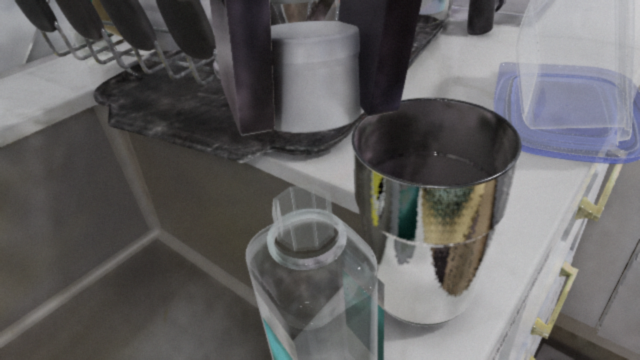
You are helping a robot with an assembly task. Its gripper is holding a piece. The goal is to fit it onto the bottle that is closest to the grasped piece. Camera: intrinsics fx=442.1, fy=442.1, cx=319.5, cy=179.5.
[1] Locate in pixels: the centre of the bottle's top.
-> (301, 203)
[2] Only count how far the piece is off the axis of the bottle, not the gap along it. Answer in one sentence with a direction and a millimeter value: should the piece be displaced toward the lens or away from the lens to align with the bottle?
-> It should be displaced 8.1 mm away from the lens.
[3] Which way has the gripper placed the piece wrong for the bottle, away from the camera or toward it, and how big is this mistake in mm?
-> Toward the camera, 8.1 mm.
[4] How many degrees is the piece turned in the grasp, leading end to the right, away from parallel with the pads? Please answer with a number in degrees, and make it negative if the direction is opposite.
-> 0
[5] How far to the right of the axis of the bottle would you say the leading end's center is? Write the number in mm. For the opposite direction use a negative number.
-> 5.0
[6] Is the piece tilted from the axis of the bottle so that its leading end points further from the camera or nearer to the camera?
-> nearer
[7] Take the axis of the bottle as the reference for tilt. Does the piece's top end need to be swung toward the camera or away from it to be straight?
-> The top end needs to be swung toward the camera.
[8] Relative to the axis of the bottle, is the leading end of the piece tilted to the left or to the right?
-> left
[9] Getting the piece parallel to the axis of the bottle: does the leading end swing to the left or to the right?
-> right
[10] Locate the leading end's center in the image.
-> (310, 114)
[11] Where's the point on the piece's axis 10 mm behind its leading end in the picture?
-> (307, 71)
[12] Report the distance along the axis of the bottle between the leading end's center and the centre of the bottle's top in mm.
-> 32.7 mm
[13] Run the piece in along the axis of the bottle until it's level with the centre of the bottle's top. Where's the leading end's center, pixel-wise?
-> (321, 220)
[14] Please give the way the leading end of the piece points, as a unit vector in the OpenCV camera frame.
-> [0.06, 0.89, 0.46]
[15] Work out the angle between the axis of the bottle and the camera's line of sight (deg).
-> 50
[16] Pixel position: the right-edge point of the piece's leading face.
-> (360, 110)
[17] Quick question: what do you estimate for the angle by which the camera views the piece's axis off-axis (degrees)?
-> 71
